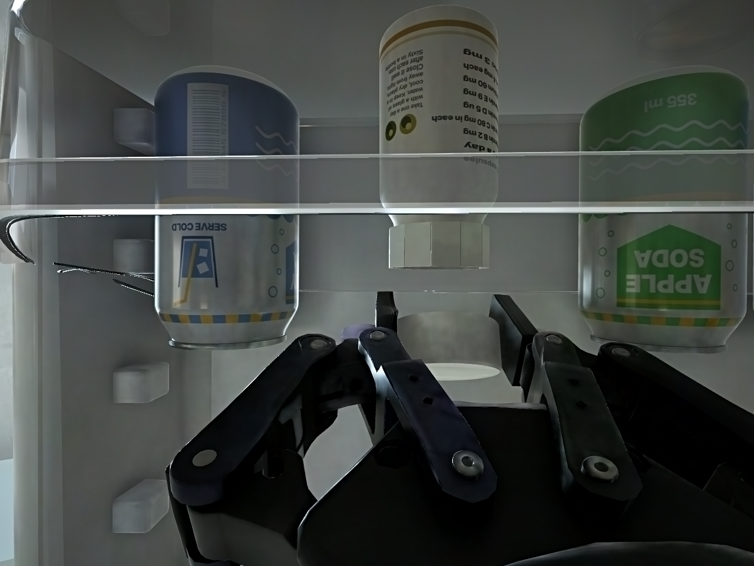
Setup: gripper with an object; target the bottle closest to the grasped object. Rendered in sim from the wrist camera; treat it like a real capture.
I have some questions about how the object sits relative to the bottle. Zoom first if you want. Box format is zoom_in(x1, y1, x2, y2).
zoom_in(320, 230, 520, 430)
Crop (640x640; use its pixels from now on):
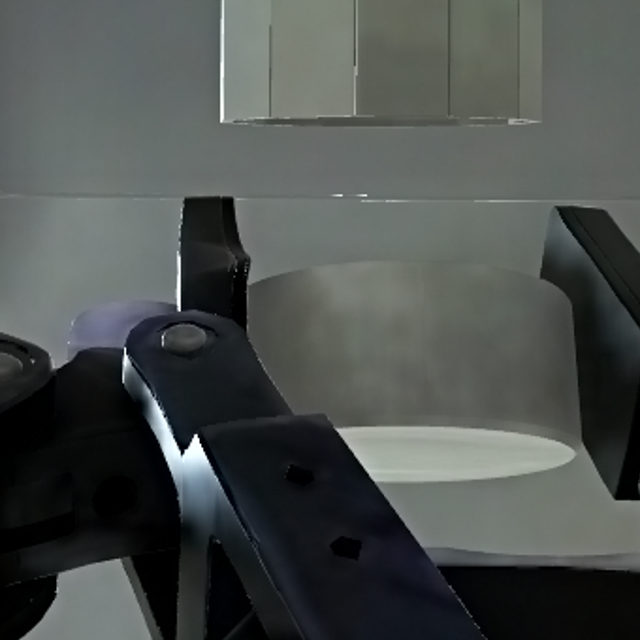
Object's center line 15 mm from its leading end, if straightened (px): [391, 427]
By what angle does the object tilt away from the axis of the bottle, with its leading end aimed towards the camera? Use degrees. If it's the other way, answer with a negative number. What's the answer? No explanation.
-23
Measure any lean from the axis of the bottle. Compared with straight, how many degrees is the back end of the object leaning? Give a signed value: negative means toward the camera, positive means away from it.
-23°
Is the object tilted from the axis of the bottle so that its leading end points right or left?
Left
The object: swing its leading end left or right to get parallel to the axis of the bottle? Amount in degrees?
Right, 3 deg
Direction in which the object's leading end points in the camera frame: [0.03, -0.93, 0.37]
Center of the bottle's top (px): [375, 123]
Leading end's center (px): [393, 311]
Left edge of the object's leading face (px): [223, 314]
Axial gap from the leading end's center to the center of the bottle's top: 24.0 mm
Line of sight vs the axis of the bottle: 89 deg
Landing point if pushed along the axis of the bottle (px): [395, 125]
